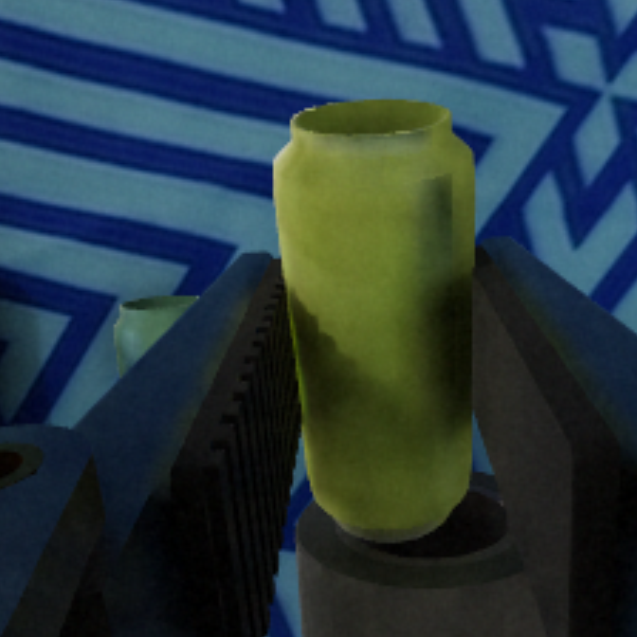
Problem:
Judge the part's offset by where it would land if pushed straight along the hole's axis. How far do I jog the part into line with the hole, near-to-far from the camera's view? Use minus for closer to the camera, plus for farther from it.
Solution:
+2.1 mm
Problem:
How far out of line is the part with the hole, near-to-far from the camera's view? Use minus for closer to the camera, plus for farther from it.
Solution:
-2.1 mm
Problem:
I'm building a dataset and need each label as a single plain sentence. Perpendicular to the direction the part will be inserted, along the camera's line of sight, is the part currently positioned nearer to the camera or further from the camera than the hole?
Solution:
It is positioned nearer to the camera.
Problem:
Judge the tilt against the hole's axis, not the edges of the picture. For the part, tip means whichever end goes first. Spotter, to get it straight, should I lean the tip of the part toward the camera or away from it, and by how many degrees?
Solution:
Toward the camera, 15°
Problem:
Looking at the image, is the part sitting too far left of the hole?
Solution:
Yes
